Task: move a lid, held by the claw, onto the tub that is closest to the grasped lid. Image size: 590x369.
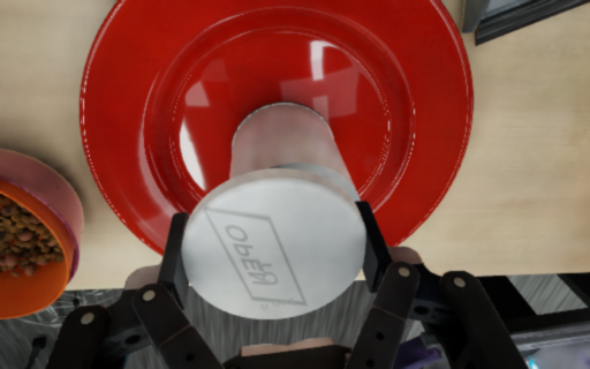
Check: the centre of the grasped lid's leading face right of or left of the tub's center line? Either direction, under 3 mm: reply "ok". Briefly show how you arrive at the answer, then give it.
Leading end at (276, 245), tub at (294, 222)
Gap along the axis ≈ 29.1 mm
Pushed straight on, it lands at (272, 207)
Its miss has a component of 19.9 px left
Scale that way ≈ 1.91 px/mm
Offset = 19.9 / 1.91 = 10.4 mm
Final answer: left
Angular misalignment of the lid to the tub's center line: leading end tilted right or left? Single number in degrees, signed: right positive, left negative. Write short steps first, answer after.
Leading end at (276, 245)
10 mm back along its center line: (277, 261)
If it were straight, that would be at (277, 262)
The difference has a component of 0.3 px right
At about 2.37 px/mm, that's 0.3 / 2.37 = 0.1 mm
Its back end leans asin(0.1 / 10) = 1° that way, so its leading end points left
Final answer: -1
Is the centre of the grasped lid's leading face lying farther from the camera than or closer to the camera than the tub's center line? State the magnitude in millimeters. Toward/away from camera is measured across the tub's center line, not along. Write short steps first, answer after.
Leading end at (276, 245), tub at (294, 222)
Gap along the axis ≈ 29.1 mm
Pushed straight on, it lands at (272, 207)
Its miss has a component of 18.0 px closer to the camera
Scale that way ≈ 1.5 px/mm
Offset = 18.0 / 1.5 = 12.0 mm
Final answer: closer, 12.0 mm
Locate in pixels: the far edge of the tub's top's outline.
(300, 270)
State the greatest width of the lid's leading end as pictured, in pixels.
181 px
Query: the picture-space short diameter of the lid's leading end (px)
137 px
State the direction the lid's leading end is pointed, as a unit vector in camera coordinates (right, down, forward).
[-0.12, -0.52, 0.85]
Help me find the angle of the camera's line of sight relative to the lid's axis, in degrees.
41 deg
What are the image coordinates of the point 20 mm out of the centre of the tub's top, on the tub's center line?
(299, 248)
